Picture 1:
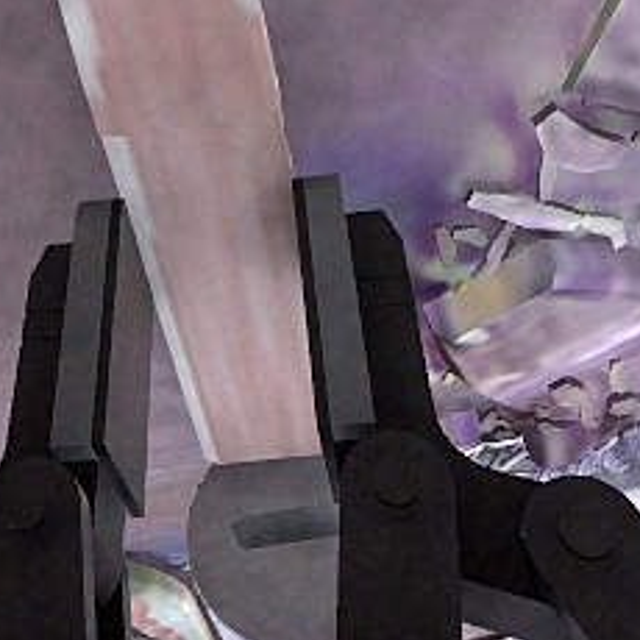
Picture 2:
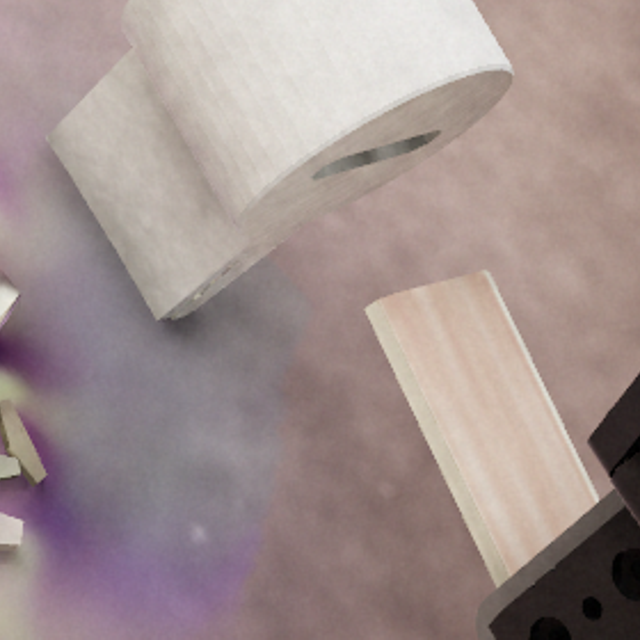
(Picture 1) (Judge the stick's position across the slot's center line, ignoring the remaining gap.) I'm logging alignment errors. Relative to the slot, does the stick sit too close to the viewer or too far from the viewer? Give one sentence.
It sits too far from the viewer.
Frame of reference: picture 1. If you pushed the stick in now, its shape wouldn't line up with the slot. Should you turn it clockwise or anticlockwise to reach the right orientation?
Turn it anticlockwise.
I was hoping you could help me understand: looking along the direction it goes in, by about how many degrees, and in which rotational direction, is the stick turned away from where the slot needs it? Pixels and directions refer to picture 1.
2° clockwise
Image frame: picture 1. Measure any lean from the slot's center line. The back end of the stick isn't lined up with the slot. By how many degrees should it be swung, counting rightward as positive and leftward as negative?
-4°
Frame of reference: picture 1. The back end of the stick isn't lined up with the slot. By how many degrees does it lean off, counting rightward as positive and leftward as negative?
+4°
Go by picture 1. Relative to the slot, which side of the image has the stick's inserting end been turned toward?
Left
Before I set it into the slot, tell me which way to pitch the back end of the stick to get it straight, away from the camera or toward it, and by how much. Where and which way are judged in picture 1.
Toward the camera by 3°
